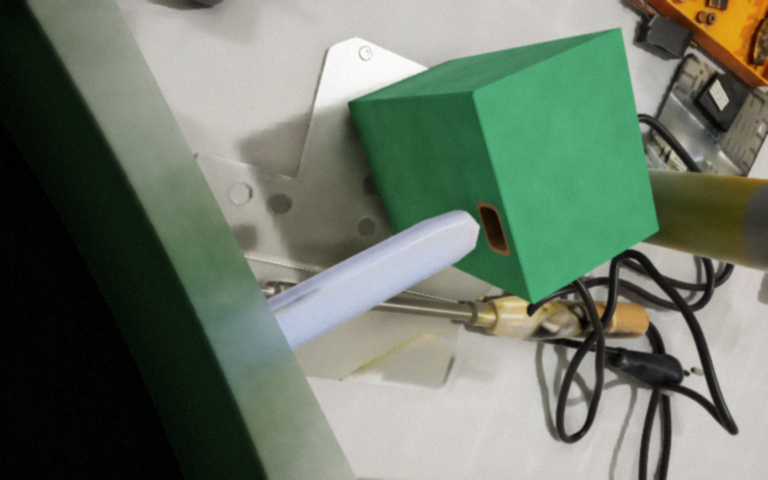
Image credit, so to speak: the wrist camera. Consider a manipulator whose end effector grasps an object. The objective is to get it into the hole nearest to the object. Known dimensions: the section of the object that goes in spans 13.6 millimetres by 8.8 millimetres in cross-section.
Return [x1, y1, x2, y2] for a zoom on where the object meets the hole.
[290, 60, 590, 360]
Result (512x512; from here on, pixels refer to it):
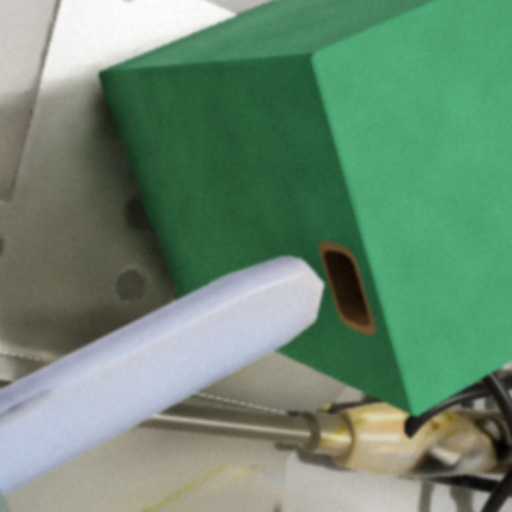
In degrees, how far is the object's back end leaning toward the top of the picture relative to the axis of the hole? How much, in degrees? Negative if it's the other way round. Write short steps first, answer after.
Leading end at (314, 276)
50 mm back along its center line: (43, 419)
If it were straight, that would be at (42, 415)
The difference has a component of 3.7 px toward the bottom of the picture
At about 6.69 px/mm, that's 3.7 / 6.69 = 0.6 mm
Its back end leans asin(0.6 / 50) = 1° that way, so its leading end points toward the top of the picture
Answer: -1
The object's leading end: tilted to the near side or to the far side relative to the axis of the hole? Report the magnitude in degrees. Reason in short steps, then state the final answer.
If it were straight, the object would be seen about 65° from end-on
It's seen about 65° from end-on
Its back end leans 65 - 65 = 0°
Answer: 0°
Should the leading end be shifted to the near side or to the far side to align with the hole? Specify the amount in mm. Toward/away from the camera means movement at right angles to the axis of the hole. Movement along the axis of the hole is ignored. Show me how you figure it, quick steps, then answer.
Leading end at (314, 276), hole at (346, 288)
Gap along the axis ≈ 8.4 mm
Pushed straight in, it lands at (355, 255)
Its miss has a component of 23.0 px to the near side
Scale that way ≈ 2.75 px/mm
Offset = 23.0 / 2.75 = 8.4 mm
Answer: far side, 8.4 mm
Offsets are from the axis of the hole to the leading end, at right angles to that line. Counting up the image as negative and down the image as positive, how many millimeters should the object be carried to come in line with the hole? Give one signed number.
+4.4 mm
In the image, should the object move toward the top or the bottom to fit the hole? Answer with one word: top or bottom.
bottom
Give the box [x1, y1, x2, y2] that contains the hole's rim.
[324, 250, 369, 326]
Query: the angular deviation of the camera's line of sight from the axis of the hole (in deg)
63°
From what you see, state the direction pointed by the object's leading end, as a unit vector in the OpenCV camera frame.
[0.85, -0.44, 0.28]
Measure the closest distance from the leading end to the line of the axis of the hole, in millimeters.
9.4 mm
